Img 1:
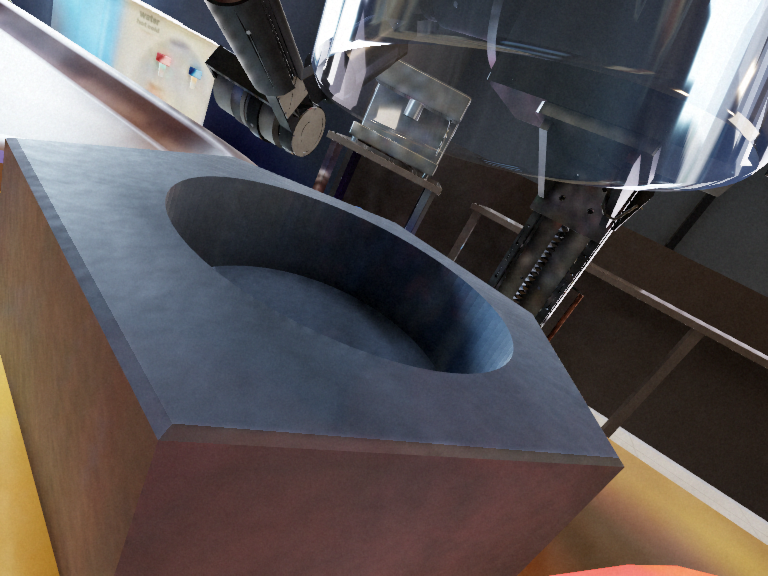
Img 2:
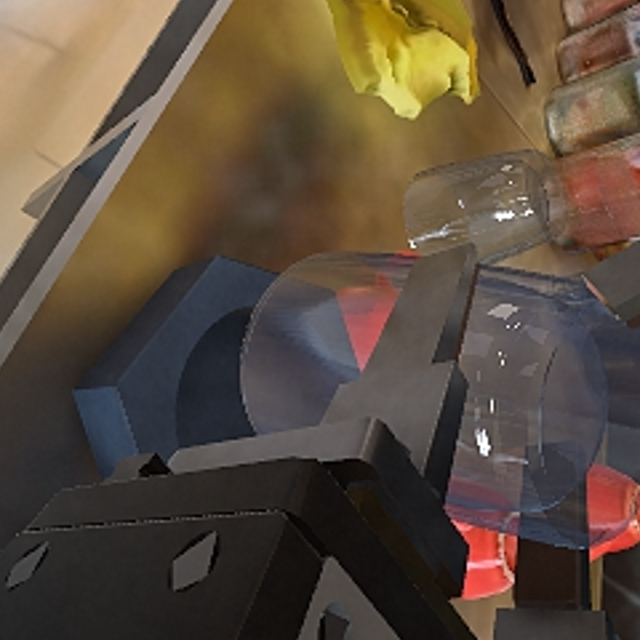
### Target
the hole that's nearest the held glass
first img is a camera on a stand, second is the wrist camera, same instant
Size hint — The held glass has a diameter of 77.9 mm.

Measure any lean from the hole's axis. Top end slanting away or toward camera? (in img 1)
away
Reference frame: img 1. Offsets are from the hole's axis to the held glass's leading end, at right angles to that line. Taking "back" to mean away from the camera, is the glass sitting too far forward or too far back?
too far forward
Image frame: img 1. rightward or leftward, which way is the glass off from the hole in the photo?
rightward
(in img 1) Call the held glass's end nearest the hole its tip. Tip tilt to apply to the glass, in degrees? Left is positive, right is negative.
+12°
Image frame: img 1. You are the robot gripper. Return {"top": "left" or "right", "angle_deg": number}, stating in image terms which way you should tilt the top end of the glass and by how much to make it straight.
{"top": "right", "angle_deg": 12}
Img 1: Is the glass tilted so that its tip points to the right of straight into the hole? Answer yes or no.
yes
